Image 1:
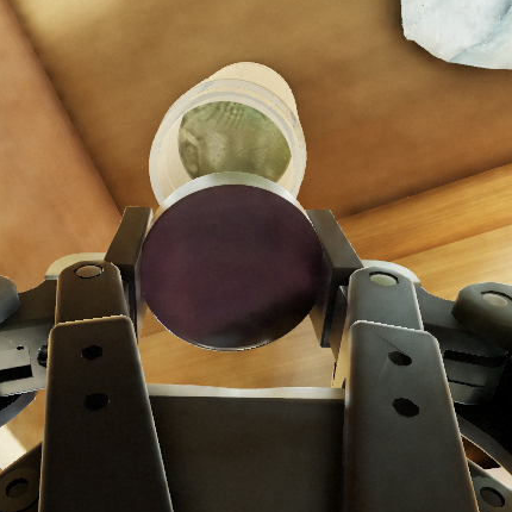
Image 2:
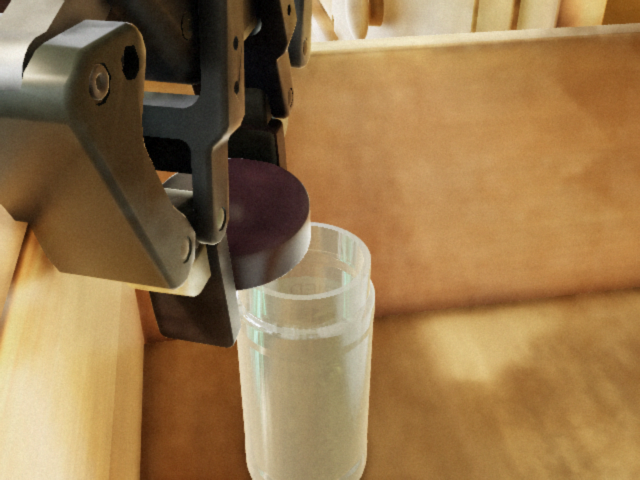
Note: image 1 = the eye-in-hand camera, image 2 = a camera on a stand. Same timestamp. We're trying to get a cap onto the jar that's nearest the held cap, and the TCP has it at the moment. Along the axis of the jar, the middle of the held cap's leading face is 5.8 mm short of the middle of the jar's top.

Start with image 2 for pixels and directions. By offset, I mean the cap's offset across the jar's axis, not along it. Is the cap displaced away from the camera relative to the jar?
Yes
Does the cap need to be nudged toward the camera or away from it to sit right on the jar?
Toward it
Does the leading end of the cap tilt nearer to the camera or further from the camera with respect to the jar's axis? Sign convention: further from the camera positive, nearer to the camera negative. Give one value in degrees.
7
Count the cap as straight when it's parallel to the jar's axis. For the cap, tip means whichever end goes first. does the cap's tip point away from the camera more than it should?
yes
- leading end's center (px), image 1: [229, 255]
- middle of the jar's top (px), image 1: [224, 173]
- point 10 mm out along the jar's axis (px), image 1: [220, 185]
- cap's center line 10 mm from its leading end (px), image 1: [231, 272]
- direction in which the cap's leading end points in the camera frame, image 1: [0.01, -0.44, 0.90]
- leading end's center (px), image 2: [232, 236]
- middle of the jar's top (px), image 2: [303, 257]
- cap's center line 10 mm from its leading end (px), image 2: [230, 208]
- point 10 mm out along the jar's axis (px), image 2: [302, 228]
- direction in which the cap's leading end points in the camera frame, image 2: [0.00, 0.75, 0.66]
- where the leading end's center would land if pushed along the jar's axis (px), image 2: [234, 253]
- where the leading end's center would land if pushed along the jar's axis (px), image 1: [231, 246]
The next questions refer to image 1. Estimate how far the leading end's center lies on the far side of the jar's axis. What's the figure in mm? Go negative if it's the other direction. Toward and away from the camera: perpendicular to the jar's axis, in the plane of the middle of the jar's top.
19.1
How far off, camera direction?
19.1 mm too far from the camera.
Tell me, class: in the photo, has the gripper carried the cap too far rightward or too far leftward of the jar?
It has carried it too far rightward.
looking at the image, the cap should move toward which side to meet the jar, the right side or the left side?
the left side
